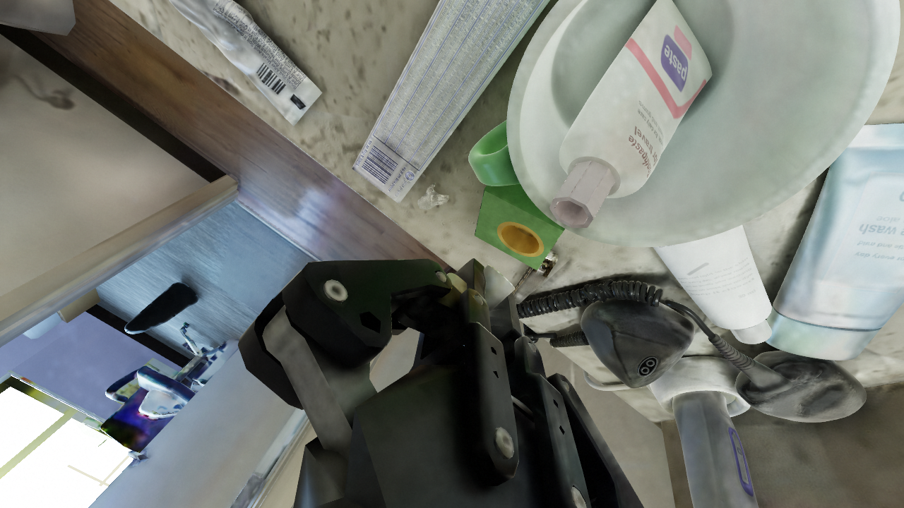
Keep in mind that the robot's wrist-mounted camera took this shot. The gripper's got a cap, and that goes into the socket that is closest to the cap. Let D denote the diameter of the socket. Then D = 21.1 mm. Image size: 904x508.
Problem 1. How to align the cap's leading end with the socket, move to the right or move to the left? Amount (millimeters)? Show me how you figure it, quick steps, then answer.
Leading end at (501, 276), socket at (519, 239)
Gap along the axis ≈ 23.4 mm
Pushed straight in, it lands at (522, 241)
Its miss has a component of 3.4 px to the right
Scale that way ≈ 1.97 px/mm
Offset = 3.4 / 1.97 = 1.7 mm
=> 1.7 mm left
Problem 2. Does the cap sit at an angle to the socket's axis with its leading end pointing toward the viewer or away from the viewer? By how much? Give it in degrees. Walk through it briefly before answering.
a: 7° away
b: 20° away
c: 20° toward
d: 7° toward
If it were straight, the cap would be seen about 64° from end-on
It's seen about 84° from end-on
Its back end leans 84 - 64 = 20° away from the viewer, so its leading end points toward the viewer
=> c
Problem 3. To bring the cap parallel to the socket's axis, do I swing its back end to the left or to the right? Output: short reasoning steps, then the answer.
Leading end at (501, 276)
10 mm back along its center line: (487, 291)
If it were straight, that would be at (491, 292)
The difference has a component of 4.0 px to the left
At about 2.13 px/mm, that's 4.0 / 2.13 = 1.9 mm
Its back end leans asin(1.9 / 10) = 11° that way, so its leading end points to the right
=> right
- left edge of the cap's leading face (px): (488, 264)
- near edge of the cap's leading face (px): (501, 273)
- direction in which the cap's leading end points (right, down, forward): [0.68, -0.73, 0.05]
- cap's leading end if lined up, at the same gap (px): (498, 274)
